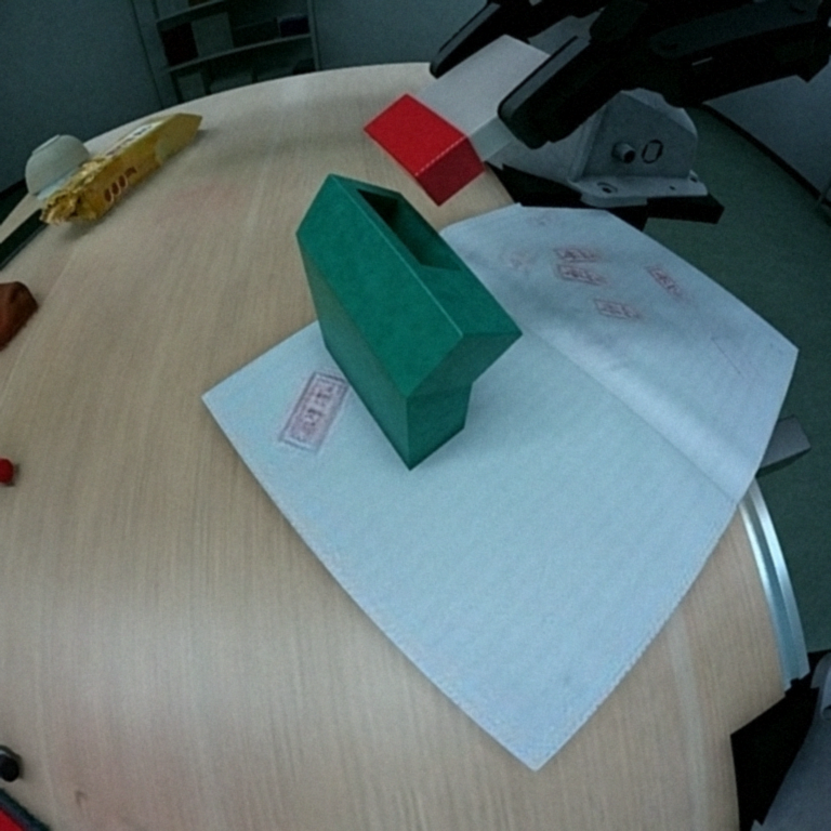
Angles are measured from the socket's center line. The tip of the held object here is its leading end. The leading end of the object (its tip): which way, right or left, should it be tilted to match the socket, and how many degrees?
Right, 14°

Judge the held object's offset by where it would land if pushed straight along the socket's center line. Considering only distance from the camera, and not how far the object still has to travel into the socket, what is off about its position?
It is too far from the camera

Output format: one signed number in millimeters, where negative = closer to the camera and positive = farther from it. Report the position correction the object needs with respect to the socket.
-8

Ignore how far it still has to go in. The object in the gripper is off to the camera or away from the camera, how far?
Away from the camera, 8 mm.

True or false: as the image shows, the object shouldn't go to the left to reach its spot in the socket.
True

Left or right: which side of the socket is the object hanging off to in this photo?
left

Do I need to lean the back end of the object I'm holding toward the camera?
Yes.
